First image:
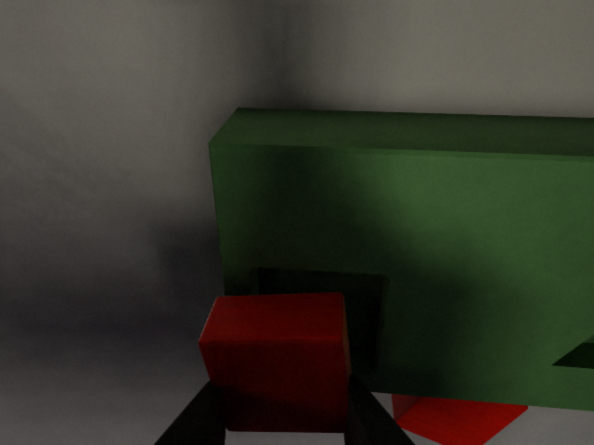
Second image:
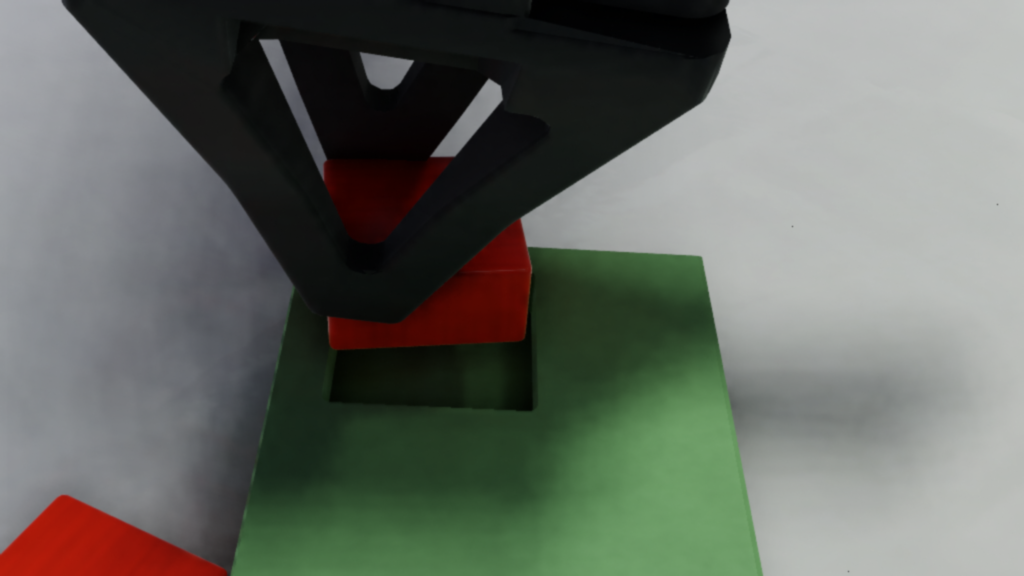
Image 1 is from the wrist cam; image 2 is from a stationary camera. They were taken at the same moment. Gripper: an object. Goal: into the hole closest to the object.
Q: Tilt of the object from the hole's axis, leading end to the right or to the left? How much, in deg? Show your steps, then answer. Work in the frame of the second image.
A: Leading end at x=421, y=283
10 mm back along its center line: x=422, y=237
If it were straight, that would be at x=422, y=237
The difference has a component of 0.2 px to the left
At about 6.09 px/mm, that's 0.2 / 6.09 = 0.0 mm
Its tail end leans asin(0.0 / 10) = 0° that way
Final answer: 0°
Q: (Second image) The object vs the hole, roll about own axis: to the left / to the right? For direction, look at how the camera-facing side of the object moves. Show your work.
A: Across its leading end, its midline runs from x=327, y=287 to x=513, y=279
Matched to the hole, that would run from x=328, y=278 to x=514, y=287
So it's rolled about 8° to the right
Final answer: Right
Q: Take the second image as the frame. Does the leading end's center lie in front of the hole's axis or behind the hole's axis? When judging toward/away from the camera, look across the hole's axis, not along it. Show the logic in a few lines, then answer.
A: The second image: leading end at x=421, y=283, hole at x=435, y=331
The first image: leading end at x=287, y=340, hole at x=317, y=323
Let g be the gap along the axis, d the offset away from the second image's camera, and s the offset to the right in the second image
s ≈ -2.5 mm
In the second image it looks 8.2 mm out along the axis: 0.73 g + 0.69 d + 0.01 s = 8.2
In the first image it looks -7.4 mm across the axis (right is positive): -1.0 d - 0.08 s = -7.4
Solving: g = 4.1 mm, d = 7.6 mm
Final answer: Behind
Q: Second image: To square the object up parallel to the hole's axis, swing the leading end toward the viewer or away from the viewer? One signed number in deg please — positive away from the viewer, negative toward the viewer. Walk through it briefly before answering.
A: If it were straight, the object would be seen about 49° from end-on
It's seen about 49° from end-on
Its tail end leans 49 - 49 = 0°
Final answer: 0
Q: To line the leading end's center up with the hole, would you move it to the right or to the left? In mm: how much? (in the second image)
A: 2.5 mm right
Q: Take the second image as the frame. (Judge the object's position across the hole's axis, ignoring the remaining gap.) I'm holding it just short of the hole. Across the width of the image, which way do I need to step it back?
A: To the right.
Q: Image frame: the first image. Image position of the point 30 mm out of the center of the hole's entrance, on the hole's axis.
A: x=307, y=428
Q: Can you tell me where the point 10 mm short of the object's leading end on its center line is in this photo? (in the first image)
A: x=281, y=371
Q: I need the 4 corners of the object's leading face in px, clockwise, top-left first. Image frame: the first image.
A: x=214, y=295, x=343, y=290, x=352, y=381, x=240, y=382
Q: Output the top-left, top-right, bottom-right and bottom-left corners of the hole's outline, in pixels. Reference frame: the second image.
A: x=344, y=261, x=535, y=270, x=538, y=411, x=320, y=401
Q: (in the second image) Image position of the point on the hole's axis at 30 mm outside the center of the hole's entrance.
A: x=439, y=187
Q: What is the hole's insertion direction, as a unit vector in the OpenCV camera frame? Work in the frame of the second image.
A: [-0.07, 0.75, 0.66]
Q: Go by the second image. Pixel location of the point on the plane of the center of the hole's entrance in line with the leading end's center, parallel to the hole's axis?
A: x=421, y=301
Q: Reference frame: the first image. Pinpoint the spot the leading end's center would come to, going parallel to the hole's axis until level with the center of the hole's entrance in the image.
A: x=288, y=329
